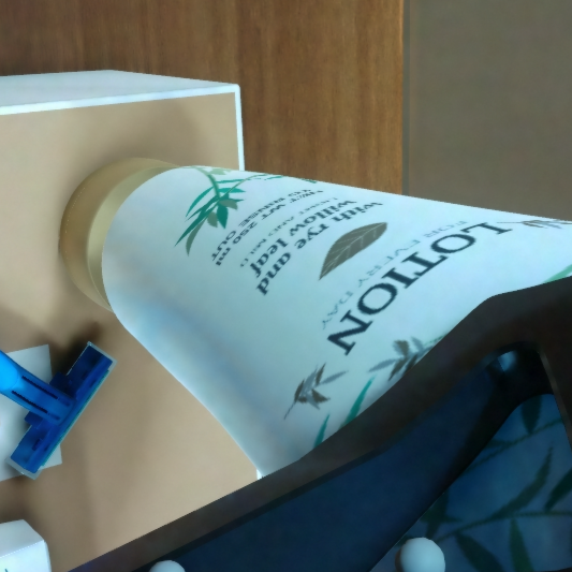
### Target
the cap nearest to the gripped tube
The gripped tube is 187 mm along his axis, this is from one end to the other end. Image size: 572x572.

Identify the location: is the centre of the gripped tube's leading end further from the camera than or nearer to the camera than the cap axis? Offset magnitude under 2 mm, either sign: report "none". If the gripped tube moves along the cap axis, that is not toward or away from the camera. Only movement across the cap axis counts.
Nearer
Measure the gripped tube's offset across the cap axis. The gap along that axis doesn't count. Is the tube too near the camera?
Yes
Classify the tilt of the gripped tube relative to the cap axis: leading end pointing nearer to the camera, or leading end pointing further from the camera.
Further
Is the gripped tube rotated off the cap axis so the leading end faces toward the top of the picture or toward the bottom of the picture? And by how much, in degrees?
Down, 1°
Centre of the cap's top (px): (164, 247)
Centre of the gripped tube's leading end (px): (194, 261)
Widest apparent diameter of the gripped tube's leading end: 189 px
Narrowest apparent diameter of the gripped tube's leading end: 177 px
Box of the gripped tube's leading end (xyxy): [100, 166, 280, 353]
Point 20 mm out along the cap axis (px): (196, 260)
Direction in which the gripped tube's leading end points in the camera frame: [-0.40, -0.13, 0.91]
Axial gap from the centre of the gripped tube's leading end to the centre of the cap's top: 33.3 mm
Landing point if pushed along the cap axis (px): (139, 238)
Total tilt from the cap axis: 9°
